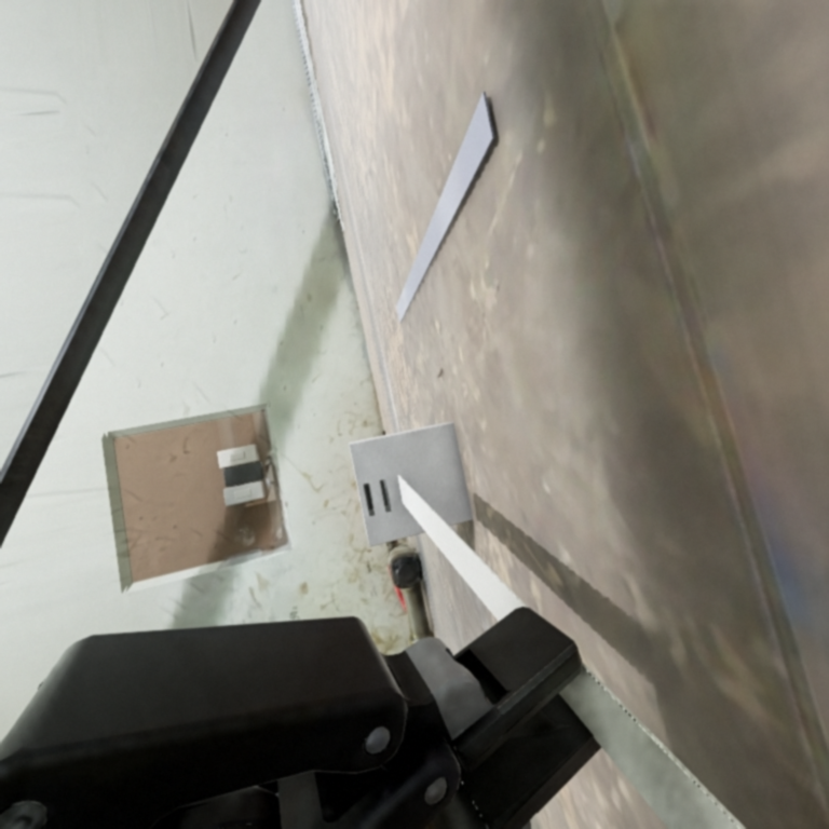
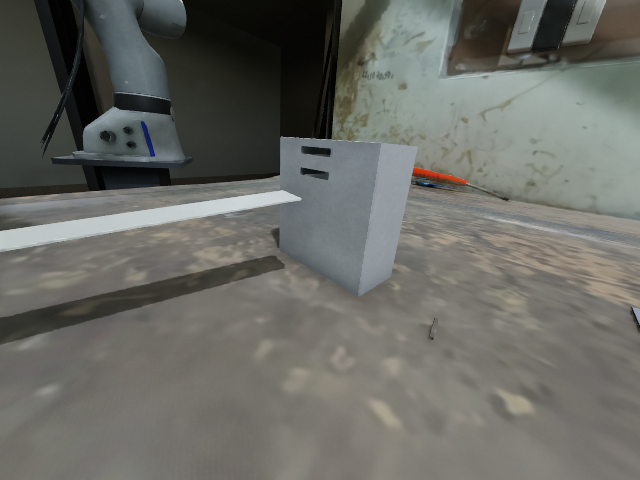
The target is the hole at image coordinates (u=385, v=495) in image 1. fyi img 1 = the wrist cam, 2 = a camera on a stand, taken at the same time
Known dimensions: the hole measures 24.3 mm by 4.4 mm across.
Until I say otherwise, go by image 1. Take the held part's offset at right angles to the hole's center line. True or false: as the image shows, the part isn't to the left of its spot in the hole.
True
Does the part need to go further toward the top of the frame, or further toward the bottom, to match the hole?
Further toward the bottom
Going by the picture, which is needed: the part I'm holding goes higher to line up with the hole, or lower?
lower
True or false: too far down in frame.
False
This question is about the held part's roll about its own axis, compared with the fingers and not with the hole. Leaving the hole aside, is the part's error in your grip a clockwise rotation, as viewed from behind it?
Yes
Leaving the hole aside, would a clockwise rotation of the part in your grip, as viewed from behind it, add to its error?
Yes
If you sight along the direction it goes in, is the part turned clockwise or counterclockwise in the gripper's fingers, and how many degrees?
Clockwise, 9 degrees
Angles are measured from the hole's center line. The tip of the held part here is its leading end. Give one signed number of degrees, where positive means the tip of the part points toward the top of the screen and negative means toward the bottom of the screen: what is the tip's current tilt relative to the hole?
9
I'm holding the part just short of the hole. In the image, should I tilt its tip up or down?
Down
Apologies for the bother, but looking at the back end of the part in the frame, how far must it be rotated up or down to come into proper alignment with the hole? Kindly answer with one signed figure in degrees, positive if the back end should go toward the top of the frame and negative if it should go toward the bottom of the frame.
+9°
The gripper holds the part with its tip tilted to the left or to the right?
The tip is tilted to the left.
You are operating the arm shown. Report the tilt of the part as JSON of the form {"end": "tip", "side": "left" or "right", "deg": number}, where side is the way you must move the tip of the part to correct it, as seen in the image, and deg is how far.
{"end": "tip", "side": "right", "deg": 7}
